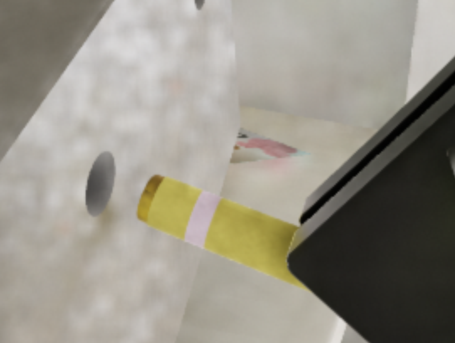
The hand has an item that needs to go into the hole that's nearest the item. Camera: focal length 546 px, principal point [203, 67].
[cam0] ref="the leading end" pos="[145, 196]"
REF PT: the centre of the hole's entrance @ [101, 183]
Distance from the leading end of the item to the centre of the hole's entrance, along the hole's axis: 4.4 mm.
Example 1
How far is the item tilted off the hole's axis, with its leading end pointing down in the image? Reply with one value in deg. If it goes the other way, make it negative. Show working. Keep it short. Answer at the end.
Leading end at [145, 196]
10 mm back along its center line: [205, 219]
If it were straight, that would be at [208, 206]
The difference has a component of 13.4 px down in the image
At about 6.87 px/mm, that's 13.4 / 6.87 = 2.0 mm
Its back end leans asin(2.0 / 10) = 12° that way, so its leading end points up in the image
Answer: -12
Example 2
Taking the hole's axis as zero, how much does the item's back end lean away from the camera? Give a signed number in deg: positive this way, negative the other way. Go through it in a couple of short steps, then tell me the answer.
Leading end at [145, 196]
10 mm back along its center line: [205, 219]
If it were straight, that would be at [208, 206]
The difference has a component of 1.4 px away from the camera
At about 1.5 px/mm, that's 1.4 / 1.5 = 0.9 mm
Its back end leans asin(0.9 / 10) = 5° that way, so its leading end points toward the camera
Answer: 5
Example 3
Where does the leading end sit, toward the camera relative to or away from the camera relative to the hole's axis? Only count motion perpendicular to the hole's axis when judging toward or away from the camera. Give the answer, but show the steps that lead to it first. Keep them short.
Leading end at [145, 196], hole at [101, 183]
Gap along the axis ≈ 4.4 mm
Pushed straight in, it lands at [119, 191]
Its miss has a component of 19.9 px away from the camera
Scale that way ≈ 2.62 px/mm
Offset = 19.9 / 2.62 = 7.6 mm
Answer: away
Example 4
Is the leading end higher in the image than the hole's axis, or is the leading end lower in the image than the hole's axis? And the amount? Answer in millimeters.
0.7 mm lower
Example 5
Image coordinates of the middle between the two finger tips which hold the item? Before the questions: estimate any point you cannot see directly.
[352, 283]
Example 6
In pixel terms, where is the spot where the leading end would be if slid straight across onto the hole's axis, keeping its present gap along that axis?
[129, 188]
